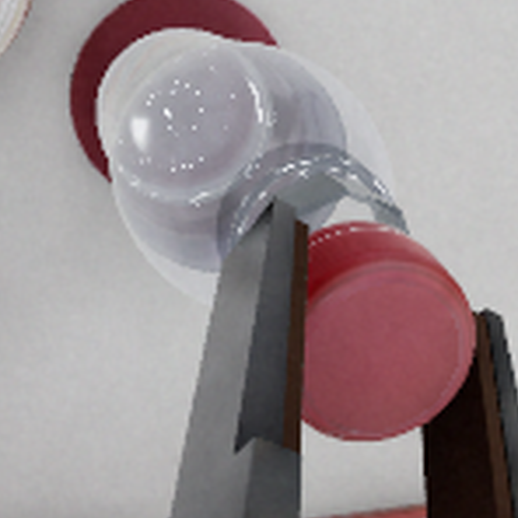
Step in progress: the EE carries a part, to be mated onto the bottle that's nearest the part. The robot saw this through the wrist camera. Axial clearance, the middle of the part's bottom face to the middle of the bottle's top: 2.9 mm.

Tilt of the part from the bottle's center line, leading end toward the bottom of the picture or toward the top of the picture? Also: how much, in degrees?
up, 3 degrees
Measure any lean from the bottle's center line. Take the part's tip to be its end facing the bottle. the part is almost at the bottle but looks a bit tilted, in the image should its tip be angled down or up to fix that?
its tip should be angled down.
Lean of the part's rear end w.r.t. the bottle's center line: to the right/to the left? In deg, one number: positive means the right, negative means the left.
-2
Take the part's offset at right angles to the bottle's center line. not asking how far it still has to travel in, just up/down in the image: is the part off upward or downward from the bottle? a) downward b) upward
a
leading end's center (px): (350, 311)
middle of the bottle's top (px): (343, 268)
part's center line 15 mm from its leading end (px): (376, 350)
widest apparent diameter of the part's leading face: 192 px
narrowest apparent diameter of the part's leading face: 169 px
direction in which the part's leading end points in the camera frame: [-0.24, -0.40, 0.89]
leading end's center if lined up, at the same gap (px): (348, 273)
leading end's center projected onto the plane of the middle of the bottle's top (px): (344, 305)
